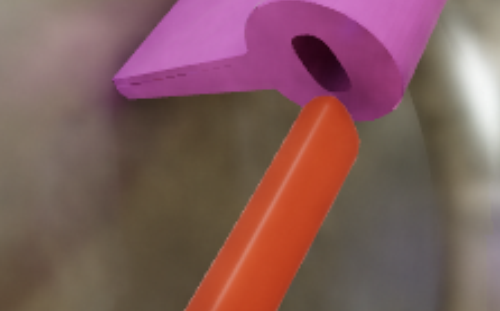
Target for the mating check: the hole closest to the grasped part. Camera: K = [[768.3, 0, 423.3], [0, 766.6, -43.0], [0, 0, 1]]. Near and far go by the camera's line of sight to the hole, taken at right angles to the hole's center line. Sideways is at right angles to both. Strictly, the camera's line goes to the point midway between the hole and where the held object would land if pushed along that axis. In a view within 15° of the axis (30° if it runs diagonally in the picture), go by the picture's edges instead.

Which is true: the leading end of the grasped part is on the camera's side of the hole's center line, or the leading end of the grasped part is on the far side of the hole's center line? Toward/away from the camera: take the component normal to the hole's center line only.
Far side
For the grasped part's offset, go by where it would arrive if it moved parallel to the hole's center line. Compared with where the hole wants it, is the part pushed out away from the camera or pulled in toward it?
Pushed out
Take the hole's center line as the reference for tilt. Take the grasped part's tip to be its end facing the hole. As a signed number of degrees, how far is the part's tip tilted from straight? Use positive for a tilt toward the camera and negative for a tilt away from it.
-6°
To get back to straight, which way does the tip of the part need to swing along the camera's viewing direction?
Toward the camera
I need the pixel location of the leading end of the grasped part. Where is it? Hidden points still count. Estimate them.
(341, 113)
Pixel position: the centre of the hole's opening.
(321, 64)
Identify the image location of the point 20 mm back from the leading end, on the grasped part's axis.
(302, 183)
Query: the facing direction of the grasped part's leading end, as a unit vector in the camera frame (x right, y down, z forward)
[0.30, -0.54, 0.79]
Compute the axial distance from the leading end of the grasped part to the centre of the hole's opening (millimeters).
7.2
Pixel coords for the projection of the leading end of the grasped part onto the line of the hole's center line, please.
(307, 88)
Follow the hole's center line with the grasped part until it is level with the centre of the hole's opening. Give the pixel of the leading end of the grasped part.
(353, 88)
